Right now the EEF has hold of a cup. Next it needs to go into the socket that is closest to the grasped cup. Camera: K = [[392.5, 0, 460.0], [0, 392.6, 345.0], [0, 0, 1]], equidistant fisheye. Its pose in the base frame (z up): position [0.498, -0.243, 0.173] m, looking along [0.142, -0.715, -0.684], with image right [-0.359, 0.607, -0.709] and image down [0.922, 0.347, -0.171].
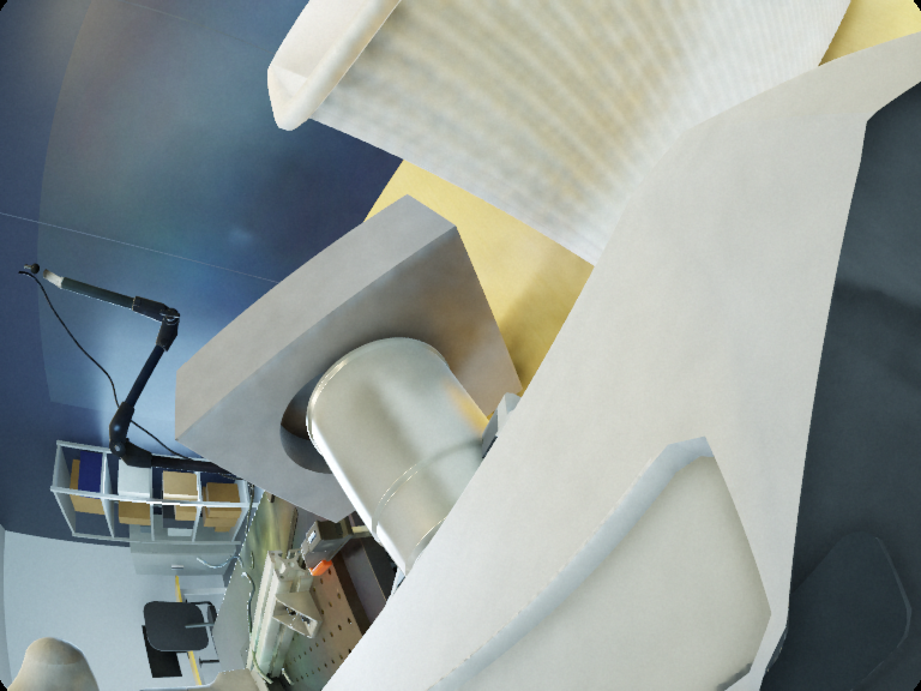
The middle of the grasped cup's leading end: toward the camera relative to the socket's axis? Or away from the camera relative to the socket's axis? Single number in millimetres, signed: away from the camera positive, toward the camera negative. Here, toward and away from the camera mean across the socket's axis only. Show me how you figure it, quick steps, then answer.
Leading end at (382, 407), socket at (358, 422)
Gap along the axis ≈ 3.9 mm
Pushed straight in, it lands at (378, 400)
Its miss has a component of 9.8 px toward the camera
Scale that way ≈ 1.57 px/mm
Offset = 9.8 / 1.57 = 6.2 mm
=> -6.2
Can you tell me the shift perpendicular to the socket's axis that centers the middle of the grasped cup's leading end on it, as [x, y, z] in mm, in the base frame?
[12.3, -3.1, 4.2]
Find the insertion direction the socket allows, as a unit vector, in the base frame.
[-0.24, -0.97, 0.00]
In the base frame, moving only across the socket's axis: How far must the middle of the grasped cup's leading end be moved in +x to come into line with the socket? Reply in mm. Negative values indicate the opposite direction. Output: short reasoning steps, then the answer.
Move right ≈ -11.8 mm, along [-0.67, 0.17, -0.72]
Move away from the camera ≈ 6.3 mm, along [0.70, -0.18, -0.69]
x: -11.8 × -0.67 + 6.3 × 0.7 = 12.3 mm
=> 12.3
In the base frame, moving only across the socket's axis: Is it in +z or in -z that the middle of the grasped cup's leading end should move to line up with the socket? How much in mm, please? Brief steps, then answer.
Move right ≈ -11.8 mm, along [-0.67, 0.17, -0.72]
Move away from the camera ≈ 6.3 mm, along [0.70, -0.18, -0.69]
z: -11.8 × -0.72 + 6.3 × -0.69 = 4.1 mm
=> +z, 4.1 mm
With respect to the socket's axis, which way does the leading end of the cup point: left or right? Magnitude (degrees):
Left, 3°
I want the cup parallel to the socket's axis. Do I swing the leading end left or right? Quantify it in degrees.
Right, 3°
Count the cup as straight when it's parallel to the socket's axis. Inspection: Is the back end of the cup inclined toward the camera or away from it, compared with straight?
The back end is inclined 5° toward the camera.
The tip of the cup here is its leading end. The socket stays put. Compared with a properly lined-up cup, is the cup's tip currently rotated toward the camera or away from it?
The tip is rotated 5° away from the camera.
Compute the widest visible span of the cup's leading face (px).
156 px
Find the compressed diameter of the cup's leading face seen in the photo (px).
114 px
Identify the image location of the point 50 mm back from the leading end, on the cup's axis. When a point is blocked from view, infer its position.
(443, 495)
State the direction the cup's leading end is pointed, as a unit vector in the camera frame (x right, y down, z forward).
[-0.53, -0.47, 0.71]
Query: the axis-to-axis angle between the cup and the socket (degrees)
6°
